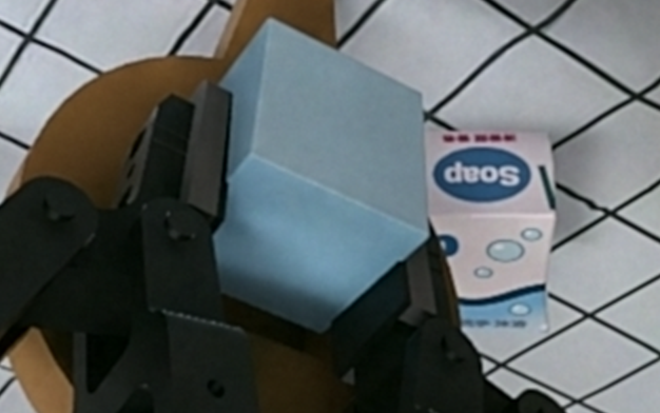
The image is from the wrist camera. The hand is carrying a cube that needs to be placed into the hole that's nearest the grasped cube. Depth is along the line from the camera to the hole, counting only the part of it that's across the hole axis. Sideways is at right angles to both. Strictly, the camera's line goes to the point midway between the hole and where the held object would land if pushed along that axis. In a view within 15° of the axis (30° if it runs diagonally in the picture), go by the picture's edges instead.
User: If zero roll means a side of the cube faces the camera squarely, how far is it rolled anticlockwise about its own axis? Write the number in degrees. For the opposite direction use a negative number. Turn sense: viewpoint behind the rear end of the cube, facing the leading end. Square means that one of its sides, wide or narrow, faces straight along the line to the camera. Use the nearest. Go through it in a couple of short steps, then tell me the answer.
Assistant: Across its leading end, its midline runs from (172, 191) to (326, 258)
Square to the camera, that would run from (186, 165) to (316, 287)
So it's rolled about 27° anticlockwise
Answer: +27

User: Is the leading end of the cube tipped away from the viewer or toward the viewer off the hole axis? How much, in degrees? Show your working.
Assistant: Leading end at (250, 225)
30 mm back along its center line: (330, 137)
If it were straight, that would be at (326, 142)
The difference has a component of 6.4 px away from the viewer
At about 3.68 px/mm, that's 6.4 / 3.68 = 1.7 mm
Its rear end leans asin(1.7 / 30) = 3° that way, so its leading end points toward the viewer
Answer: 3° toward

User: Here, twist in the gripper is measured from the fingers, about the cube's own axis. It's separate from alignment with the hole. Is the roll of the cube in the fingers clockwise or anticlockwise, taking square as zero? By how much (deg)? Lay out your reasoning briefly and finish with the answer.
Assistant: Across its leading end, its midline runs from (172, 191) to (326, 258)
Square in the fingers, that would run from (172, 190) to (325, 259)
So it's rolled about 1° anticlockwise
Answer: 1° anticlockwise

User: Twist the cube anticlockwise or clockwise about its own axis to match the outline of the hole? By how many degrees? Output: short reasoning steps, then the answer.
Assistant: Across its leading end, its midline runs from (172, 191) to (326, 258)
Matched to the hole, that would run from (172, 191) to (326, 259)
So it's rolled about 0°
Answer: 0°
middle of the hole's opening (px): (259, 249)
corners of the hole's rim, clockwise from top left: (194, 144), (342, 209), (330, 363), (159, 296)
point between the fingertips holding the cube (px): (284, 181)
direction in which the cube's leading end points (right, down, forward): [-0.50, 0.65, 0.58]
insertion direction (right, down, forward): [-0.47, 0.63, 0.62]
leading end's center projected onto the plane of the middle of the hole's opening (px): (243, 234)
